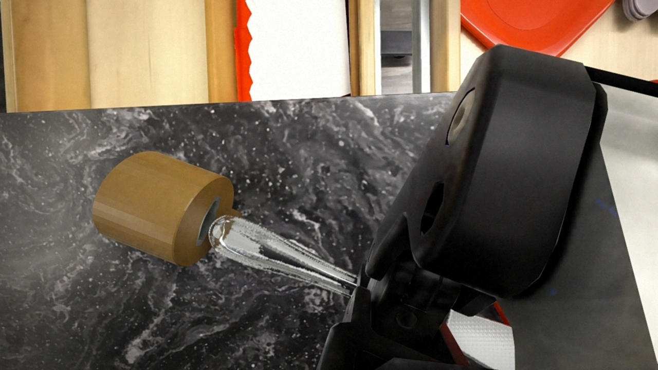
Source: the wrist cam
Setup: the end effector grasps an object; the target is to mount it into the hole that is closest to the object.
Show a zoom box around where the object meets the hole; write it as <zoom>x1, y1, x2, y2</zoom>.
<zoom>150, 120, 330, 300</zoom>
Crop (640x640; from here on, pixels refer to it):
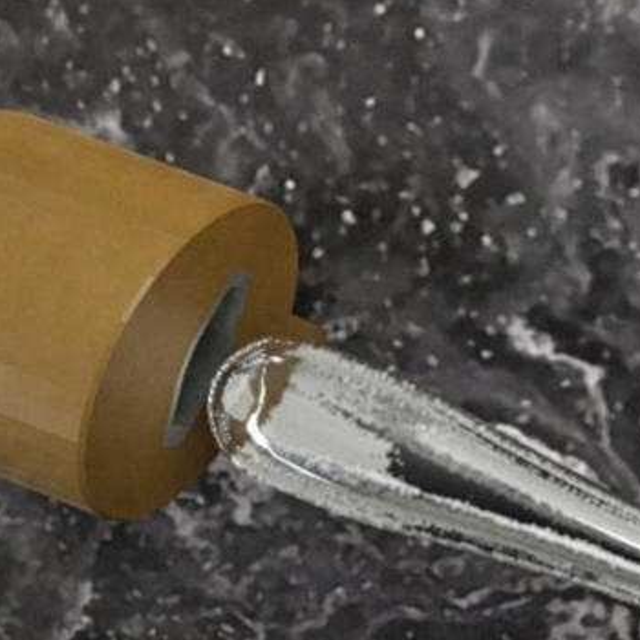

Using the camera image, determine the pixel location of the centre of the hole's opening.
[207, 357]

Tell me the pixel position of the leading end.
[216, 380]

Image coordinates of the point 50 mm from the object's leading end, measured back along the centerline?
[540, 513]

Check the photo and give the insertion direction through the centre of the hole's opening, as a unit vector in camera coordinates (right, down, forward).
[-0.94, -0.34, 0.07]

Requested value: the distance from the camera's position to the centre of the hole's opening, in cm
14.0 cm

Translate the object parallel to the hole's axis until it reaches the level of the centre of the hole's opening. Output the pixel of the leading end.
[204, 375]

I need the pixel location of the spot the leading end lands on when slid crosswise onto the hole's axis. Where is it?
[219, 361]

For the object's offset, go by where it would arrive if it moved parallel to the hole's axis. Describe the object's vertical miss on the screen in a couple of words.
Too far down

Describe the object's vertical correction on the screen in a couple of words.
Move it up

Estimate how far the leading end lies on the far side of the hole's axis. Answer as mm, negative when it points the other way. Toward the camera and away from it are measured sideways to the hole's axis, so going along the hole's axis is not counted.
1.8

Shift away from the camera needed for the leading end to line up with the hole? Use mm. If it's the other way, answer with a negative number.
-1.8

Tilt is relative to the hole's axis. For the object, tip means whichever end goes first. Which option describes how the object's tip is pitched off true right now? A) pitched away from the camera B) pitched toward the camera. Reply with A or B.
A

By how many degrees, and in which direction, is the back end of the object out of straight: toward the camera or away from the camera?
5°, toward the camera

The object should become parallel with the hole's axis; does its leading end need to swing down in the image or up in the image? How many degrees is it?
down, 1°
